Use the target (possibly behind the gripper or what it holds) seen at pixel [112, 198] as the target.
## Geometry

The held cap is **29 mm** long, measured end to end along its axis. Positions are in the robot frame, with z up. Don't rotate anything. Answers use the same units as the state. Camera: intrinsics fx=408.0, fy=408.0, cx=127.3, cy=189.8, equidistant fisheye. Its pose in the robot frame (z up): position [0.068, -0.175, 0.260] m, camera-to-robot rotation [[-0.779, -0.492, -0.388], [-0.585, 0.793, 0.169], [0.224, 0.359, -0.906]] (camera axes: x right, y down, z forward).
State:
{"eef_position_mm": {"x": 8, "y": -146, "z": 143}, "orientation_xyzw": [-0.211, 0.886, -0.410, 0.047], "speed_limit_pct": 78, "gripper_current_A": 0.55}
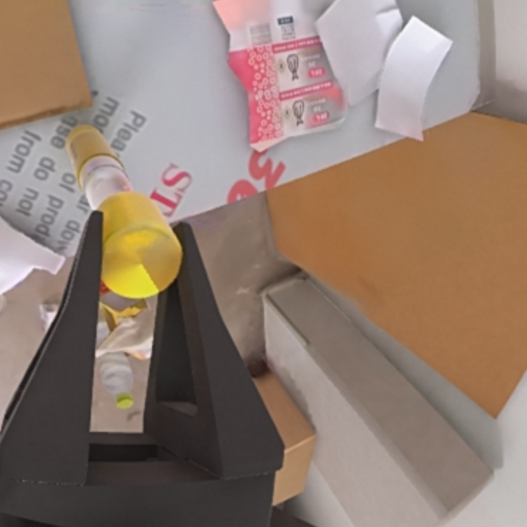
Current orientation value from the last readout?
[-0.211, 0.886, -0.410, 0.047]
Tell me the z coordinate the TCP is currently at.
143 mm
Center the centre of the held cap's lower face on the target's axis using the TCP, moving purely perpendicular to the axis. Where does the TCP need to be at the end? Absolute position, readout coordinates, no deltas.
{"x": 5, "y": -144, "z": 143}
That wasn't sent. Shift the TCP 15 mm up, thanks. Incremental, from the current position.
{"x": 0, "y": 0, "z": 15}
